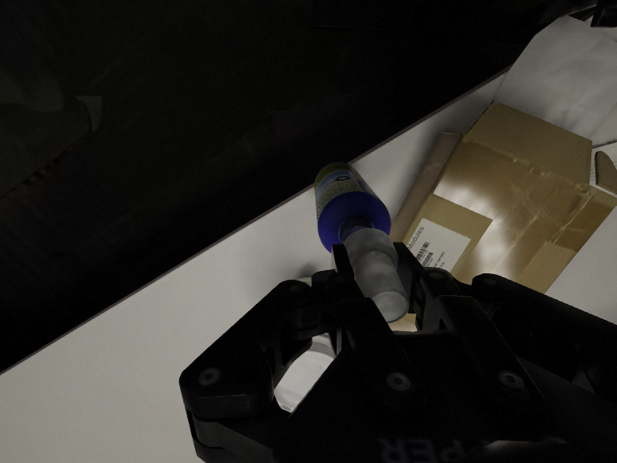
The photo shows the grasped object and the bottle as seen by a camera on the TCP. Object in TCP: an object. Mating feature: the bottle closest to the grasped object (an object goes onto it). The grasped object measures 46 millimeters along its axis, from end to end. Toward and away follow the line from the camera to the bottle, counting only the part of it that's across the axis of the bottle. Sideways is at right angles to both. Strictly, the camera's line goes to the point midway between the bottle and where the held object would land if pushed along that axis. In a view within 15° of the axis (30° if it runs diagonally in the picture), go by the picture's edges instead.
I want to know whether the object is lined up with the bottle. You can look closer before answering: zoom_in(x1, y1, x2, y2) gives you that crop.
zoom_in(270, 150, 450, 330)
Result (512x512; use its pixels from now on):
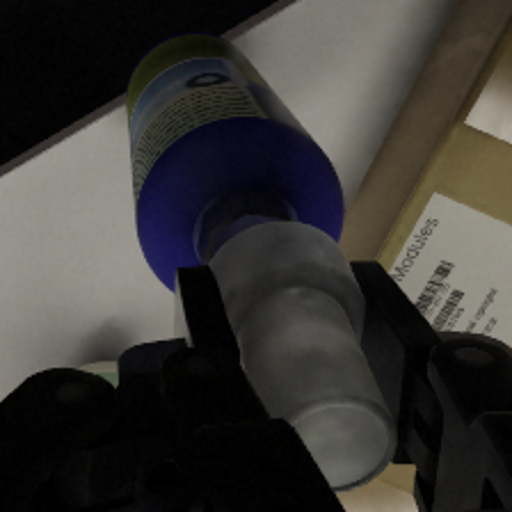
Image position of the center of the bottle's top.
x=255, y=256
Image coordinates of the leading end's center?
x=275, y=285
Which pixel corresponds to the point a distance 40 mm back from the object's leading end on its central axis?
x=325, y=423
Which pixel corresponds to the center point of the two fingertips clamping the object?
x=273, y=306
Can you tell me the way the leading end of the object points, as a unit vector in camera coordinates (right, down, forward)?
[-0.02, -0.48, 0.88]
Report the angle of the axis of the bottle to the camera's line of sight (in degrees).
26°
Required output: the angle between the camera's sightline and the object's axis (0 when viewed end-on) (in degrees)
34°
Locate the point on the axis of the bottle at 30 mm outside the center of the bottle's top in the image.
x=282, y=321
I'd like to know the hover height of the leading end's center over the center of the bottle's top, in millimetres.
21 mm
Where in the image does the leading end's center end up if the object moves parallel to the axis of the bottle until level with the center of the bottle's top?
x=257, y=243
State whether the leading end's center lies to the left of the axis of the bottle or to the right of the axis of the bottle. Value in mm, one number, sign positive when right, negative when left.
1
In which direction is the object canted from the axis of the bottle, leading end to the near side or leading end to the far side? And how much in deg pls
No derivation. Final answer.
Near side, 6°
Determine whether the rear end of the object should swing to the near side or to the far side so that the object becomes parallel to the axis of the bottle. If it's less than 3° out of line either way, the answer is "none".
Near side
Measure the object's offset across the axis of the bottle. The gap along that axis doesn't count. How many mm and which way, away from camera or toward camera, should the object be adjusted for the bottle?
3 mm away from the camera.
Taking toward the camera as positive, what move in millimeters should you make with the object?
-3 mm
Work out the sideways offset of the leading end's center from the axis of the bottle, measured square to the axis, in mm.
3 mm
